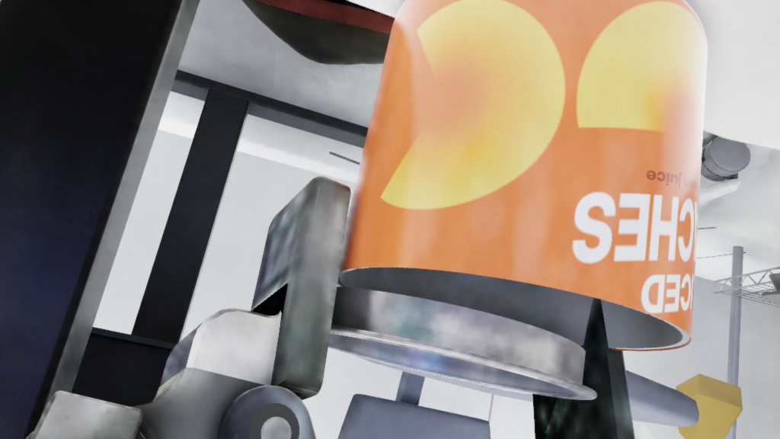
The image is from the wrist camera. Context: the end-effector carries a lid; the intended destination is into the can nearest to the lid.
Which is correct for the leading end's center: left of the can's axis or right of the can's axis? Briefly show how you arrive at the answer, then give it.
Leading end at [436, 326], can at [500, 311]
Gap along the axis ≈ 3.2 mm
Pushed straight in, it lands at [438, 311]
Its miss has a component of 60.4 px left
Scale that way ≈ 5.06 px/mm
Offset = 60.4 / 5.06 = 11.9 mm
Answer: left

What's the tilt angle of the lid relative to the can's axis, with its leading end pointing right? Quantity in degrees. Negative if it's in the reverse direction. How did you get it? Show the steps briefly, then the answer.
Leading end at [436, 326]
10 mm back along its center line: [426, 373]
If it were straight, that would be at [427, 374]
The difference has a component of 0.7 px left
At about 4.88 px/mm, that's 0.7 / 4.88 = 0.1 mm
Its rear end leans asin(0.1 / 10) = 1° that way, so its leading end points right
Answer: 1

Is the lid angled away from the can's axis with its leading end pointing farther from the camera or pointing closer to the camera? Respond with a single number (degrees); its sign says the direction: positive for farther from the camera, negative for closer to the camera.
1

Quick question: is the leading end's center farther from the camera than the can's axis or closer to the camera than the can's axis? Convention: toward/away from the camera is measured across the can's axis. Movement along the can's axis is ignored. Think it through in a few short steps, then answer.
Leading end at [436, 326], can at [500, 311]
Gap along the axis ≈ 3.2 mm
Pushed straight in, it lands at [438, 311]
Its miss has a component of 10.3 px farther from the camera
Scale that way ≈ 0.78 px/mm
Offset = 10.3 / 0.78 = 13.2 mm
Answer: farther
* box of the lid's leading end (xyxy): [297, 286, 585, 358]
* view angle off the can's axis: 81°
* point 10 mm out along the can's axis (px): [492, 365]
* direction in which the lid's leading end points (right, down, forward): [0.21, -0.93, 0.29]
